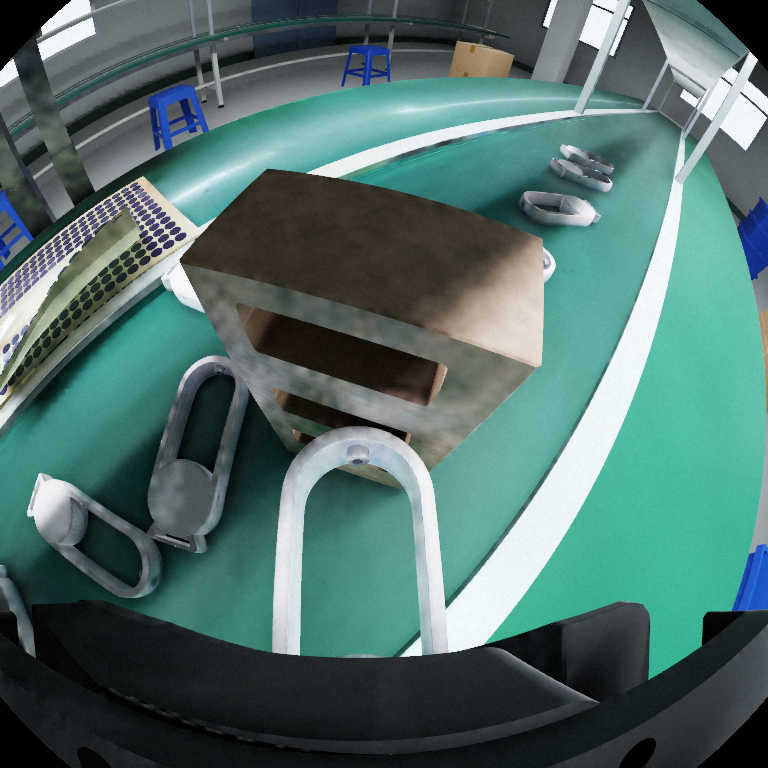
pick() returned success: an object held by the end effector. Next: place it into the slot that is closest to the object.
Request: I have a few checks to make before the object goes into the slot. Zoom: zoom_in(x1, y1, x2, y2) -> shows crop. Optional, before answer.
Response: zoom_in(130, 318, 580, 768)
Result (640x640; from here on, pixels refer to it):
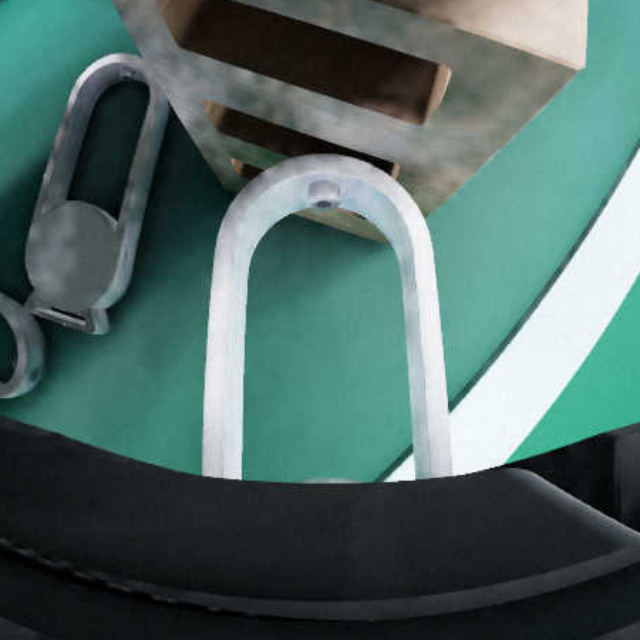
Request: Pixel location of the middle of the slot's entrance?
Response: (298, 147)
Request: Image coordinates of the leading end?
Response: (324, 167)
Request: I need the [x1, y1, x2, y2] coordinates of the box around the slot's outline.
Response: [198, 96, 403, 190]
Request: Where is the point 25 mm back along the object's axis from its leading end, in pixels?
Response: (324, 252)
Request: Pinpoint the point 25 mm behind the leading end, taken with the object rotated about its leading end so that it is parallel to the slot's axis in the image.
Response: (294, 251)
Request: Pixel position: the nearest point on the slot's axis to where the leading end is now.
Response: (294, 158)
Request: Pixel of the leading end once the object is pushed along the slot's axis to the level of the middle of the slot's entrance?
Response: (328, 156)
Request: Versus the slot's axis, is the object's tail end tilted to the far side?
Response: no
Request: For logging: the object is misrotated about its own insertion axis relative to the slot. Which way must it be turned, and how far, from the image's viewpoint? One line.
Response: clockwise 4 degrees
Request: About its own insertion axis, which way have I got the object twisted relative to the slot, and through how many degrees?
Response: Counterclockwise, through 4 degrees.
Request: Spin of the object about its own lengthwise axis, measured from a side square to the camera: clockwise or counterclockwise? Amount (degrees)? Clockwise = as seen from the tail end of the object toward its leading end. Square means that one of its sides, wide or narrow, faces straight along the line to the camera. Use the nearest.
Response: 1° counterclockwise
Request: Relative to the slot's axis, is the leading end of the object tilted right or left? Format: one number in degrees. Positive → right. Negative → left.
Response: -16
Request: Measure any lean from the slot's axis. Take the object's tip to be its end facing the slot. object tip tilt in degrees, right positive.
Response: -16
